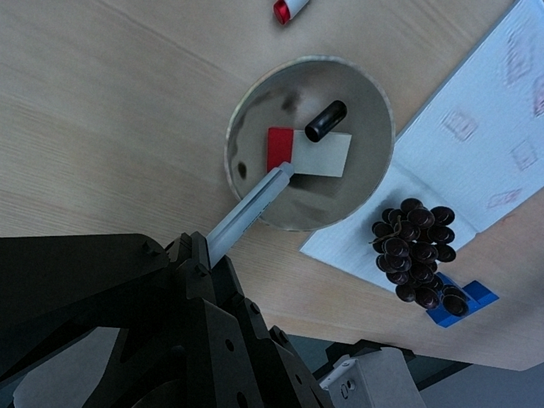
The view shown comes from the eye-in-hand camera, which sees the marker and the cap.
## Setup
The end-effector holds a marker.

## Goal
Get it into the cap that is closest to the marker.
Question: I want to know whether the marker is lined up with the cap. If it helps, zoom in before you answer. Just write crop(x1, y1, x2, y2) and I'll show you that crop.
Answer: crop(230, 90, 340, 200)
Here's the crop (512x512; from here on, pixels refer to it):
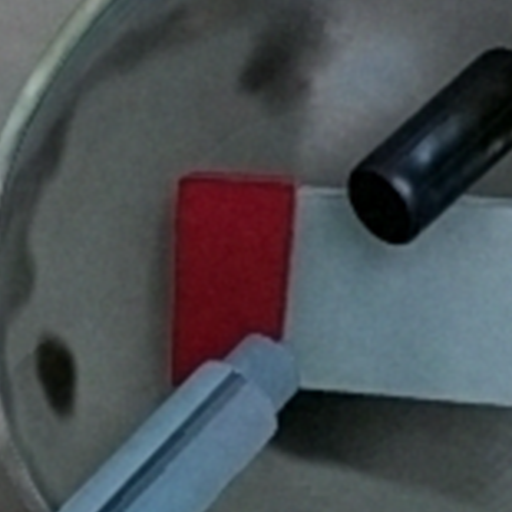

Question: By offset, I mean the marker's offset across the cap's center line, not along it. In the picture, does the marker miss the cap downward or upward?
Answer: It misses downward in the picture.

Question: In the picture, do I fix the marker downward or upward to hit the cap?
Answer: Fix it upward in the picture.

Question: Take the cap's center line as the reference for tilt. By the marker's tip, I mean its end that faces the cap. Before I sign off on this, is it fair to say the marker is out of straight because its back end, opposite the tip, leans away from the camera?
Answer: No

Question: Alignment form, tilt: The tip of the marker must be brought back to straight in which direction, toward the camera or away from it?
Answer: The tip must be brought back 12° toward the camera.

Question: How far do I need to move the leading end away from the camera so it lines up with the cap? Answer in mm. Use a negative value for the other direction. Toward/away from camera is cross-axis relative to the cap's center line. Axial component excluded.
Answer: -1

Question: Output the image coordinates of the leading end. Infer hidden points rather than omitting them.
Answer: (291, 343)

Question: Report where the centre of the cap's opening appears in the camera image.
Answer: (378, 208)

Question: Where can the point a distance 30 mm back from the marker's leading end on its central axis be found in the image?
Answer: (168, 474)

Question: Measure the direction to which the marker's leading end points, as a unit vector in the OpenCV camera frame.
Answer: [0.63, -0.71, 0.32]

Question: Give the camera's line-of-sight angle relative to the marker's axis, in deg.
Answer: 57°

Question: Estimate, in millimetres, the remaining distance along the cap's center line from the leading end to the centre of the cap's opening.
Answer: 25 mm

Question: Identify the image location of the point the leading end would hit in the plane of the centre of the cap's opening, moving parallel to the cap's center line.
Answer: (401, 241)

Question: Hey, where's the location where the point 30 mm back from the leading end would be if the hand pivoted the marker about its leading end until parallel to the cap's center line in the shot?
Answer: (151, 471)

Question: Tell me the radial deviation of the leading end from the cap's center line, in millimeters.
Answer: 6 mm
